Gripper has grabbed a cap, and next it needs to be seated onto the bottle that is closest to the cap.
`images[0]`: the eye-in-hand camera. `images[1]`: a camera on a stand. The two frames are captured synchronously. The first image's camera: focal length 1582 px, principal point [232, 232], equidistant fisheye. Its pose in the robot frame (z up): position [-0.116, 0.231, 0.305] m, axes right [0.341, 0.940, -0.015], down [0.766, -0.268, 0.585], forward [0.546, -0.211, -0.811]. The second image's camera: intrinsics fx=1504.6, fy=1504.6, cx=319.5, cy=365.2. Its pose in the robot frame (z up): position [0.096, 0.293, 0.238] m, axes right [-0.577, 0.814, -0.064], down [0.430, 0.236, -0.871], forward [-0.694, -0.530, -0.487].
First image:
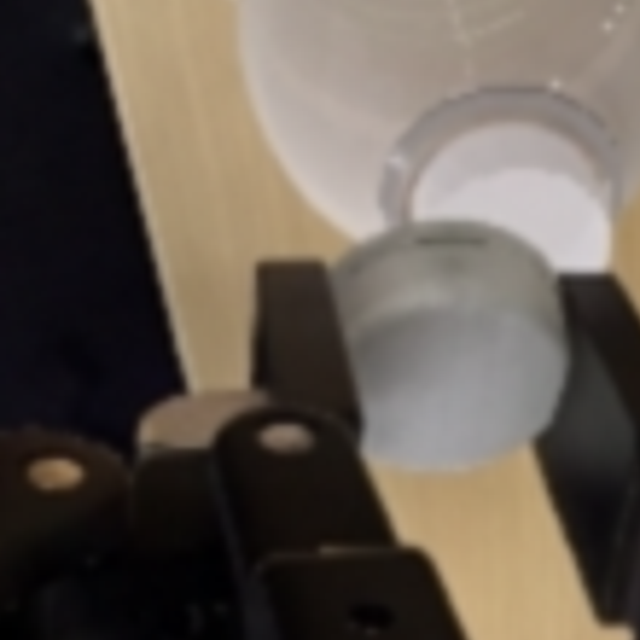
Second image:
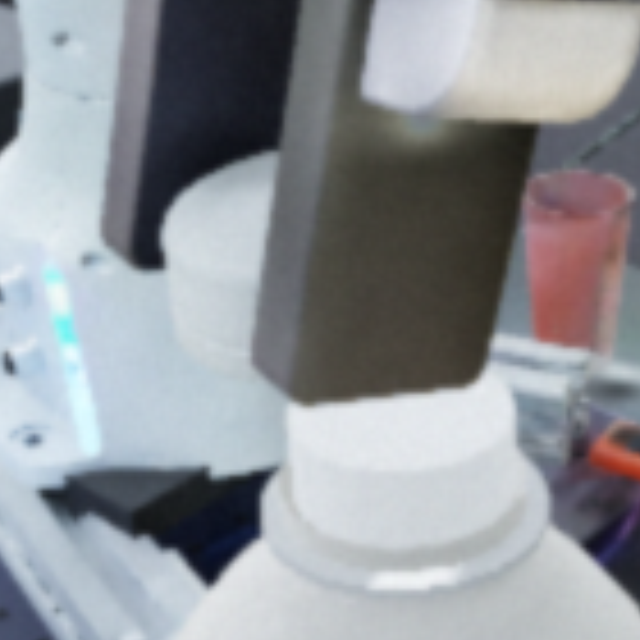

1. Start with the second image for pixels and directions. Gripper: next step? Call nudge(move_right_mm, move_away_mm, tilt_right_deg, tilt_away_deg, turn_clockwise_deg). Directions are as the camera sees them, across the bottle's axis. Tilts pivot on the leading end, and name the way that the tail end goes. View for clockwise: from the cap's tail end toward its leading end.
nudge(7.5, -6.4, 4, 4, 0)
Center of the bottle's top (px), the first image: [514, 251]
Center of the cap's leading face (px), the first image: [435, 315]
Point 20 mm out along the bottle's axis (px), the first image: [539, 367]
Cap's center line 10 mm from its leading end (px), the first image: [444, 382]
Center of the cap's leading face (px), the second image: [316, 306]
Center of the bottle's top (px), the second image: [399, 407]
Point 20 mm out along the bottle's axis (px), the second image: [391, 218]
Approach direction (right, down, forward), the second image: [0.06, 0.87, 0.49]
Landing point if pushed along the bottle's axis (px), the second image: [321, 379]
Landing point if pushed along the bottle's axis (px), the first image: [429, 269]
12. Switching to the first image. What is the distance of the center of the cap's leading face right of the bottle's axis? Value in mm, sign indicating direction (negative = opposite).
-9.9
